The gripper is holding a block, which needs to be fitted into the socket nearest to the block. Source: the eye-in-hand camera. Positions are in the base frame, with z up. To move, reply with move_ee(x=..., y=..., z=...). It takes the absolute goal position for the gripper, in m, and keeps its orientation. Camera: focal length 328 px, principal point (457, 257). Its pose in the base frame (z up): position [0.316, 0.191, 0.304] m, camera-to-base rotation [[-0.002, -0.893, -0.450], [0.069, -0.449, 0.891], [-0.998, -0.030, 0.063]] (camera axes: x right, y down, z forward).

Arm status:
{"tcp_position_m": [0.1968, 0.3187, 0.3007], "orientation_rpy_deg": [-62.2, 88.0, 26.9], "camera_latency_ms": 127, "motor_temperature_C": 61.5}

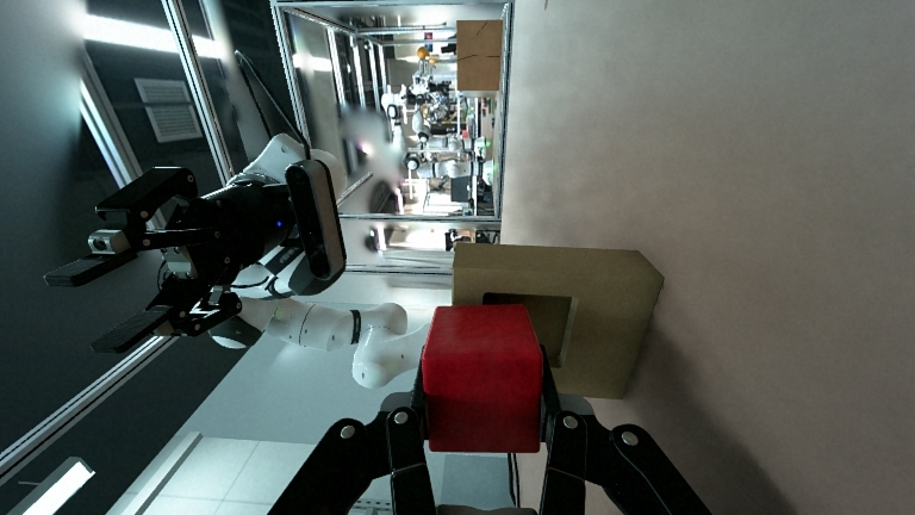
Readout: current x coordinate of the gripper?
0.1968 m
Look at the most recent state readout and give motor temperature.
61.5 C
